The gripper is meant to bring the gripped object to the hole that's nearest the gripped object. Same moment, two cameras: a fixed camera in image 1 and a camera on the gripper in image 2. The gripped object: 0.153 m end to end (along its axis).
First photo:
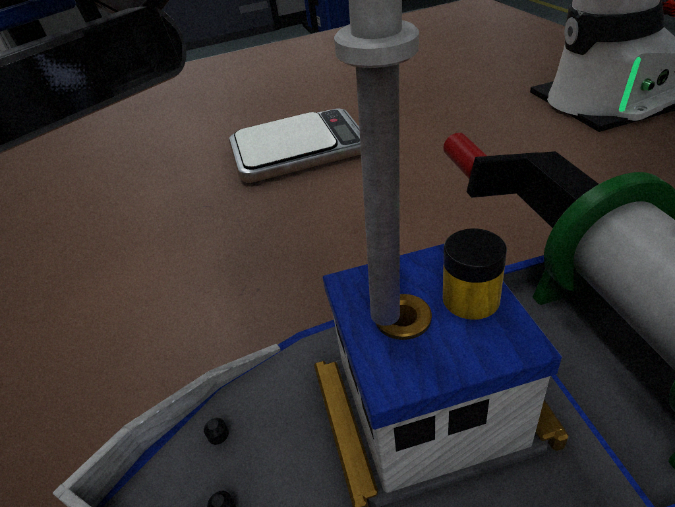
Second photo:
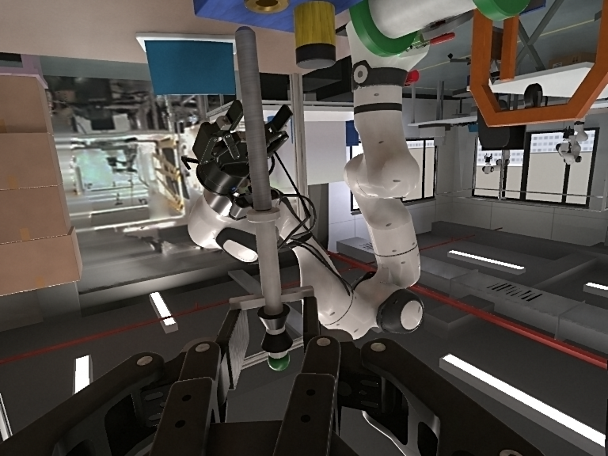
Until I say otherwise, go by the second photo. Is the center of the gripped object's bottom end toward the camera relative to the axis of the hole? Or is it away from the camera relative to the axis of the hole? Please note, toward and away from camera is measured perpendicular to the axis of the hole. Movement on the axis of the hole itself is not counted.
Away
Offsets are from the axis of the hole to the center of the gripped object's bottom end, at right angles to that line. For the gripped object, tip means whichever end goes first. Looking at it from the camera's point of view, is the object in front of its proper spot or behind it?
behind
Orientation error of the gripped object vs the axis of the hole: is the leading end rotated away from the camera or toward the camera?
Toward
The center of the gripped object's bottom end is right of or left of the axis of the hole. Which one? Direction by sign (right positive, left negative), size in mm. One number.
-9.3
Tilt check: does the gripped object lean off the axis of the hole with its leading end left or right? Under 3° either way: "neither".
neither
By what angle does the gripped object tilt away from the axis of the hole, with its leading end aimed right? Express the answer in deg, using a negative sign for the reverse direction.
-1
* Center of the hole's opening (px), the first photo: (402, 313)
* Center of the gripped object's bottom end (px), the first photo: (385, 318)
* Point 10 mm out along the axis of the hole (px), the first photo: (401, 289)
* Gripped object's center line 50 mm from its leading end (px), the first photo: (380, 160)
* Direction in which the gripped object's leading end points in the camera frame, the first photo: [0.09, 0.76, 0.65]
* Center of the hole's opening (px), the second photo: (267, 5)
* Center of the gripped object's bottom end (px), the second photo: (244, 28)
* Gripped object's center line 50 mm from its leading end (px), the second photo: (258, 159)
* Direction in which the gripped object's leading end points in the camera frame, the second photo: [-0.07, -0.97, -0.25]
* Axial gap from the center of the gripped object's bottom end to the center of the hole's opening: 7.0 mm
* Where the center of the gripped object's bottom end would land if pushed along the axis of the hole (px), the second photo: (242, 7)
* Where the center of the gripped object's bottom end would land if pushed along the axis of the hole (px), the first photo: (386, 335)
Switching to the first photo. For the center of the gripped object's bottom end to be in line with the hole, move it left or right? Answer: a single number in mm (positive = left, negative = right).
-5.1
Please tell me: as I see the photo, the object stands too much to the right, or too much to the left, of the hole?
Too much to the left
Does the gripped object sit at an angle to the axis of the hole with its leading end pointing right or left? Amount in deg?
Left, 2°
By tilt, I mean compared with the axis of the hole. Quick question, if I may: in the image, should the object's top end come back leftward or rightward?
It should come back 2° leftward.
